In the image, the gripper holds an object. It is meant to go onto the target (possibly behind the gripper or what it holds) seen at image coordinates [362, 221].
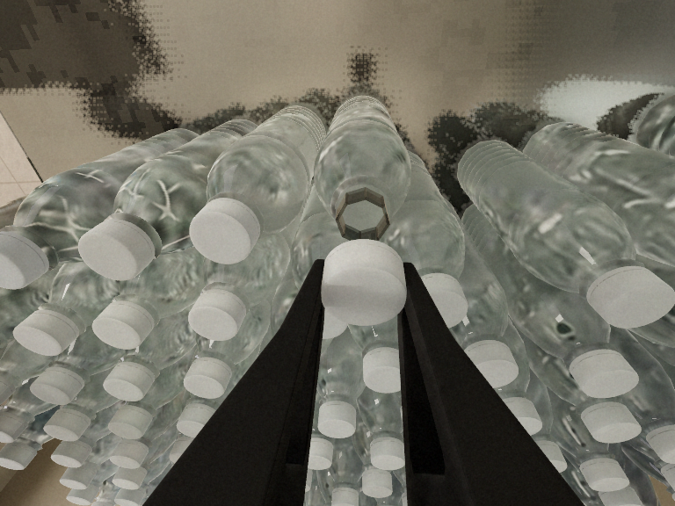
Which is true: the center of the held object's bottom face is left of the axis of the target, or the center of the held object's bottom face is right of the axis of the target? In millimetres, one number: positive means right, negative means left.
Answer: 0
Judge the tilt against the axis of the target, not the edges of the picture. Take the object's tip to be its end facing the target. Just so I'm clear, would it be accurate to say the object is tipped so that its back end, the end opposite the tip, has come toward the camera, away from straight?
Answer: No
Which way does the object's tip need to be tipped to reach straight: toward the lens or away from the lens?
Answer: Away from the lens, by 4.7°.
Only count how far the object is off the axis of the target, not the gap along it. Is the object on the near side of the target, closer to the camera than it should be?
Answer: No
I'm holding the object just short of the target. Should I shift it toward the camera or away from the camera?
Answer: I should shift it toward the camera.
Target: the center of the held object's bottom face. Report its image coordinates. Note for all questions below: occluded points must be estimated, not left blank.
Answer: [362, 270]
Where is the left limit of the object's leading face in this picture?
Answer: [323, 270]
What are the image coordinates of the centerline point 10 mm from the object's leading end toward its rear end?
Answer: [363, 290]
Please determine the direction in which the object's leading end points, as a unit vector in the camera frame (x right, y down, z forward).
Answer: [0.06, -0.62, 0.78]
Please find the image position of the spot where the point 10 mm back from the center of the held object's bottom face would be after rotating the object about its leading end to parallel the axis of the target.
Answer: [363, 288]
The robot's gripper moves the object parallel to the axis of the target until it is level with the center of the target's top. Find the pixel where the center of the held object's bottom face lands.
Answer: [362, 232]
